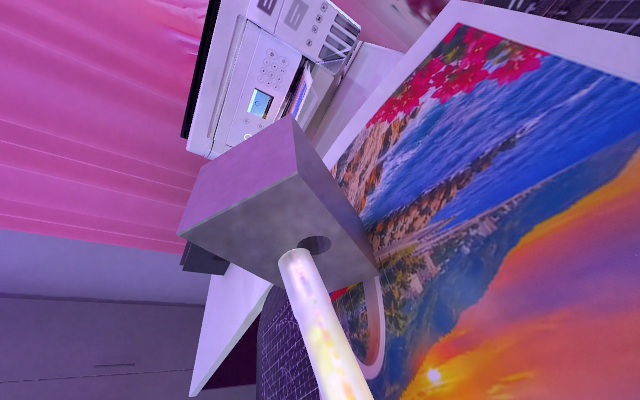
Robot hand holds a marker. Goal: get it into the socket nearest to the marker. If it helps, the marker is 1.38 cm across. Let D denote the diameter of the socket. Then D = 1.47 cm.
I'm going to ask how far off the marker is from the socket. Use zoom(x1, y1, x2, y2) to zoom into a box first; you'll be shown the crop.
zoom(190, 160, 410, 380)
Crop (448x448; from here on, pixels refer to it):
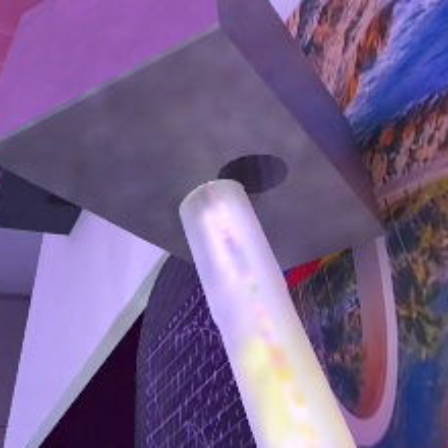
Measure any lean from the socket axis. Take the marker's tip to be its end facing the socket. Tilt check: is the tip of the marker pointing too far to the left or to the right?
left
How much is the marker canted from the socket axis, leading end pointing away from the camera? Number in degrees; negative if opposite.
+2
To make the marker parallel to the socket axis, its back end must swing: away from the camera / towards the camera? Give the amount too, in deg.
2° away
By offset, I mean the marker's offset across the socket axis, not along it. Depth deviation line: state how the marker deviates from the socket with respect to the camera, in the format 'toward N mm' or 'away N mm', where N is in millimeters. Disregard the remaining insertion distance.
away 2.8 mm
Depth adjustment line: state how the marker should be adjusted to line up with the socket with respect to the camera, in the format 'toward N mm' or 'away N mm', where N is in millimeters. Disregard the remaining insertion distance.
toward 2.8 mm
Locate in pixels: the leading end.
(210, 197)
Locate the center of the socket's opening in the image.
(253, 175)
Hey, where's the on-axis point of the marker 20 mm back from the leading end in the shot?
(245, 289)
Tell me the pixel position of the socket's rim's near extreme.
(252, 154)
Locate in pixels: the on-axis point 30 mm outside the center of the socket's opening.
(276, 335)
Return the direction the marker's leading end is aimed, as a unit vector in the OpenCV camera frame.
[-0.39, -0.64, 0.67]
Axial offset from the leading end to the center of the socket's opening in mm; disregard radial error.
2.1 mm
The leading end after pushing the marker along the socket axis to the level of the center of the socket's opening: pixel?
(209, 188)
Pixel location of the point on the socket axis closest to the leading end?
(254, 184)
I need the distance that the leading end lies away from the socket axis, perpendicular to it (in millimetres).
9.6
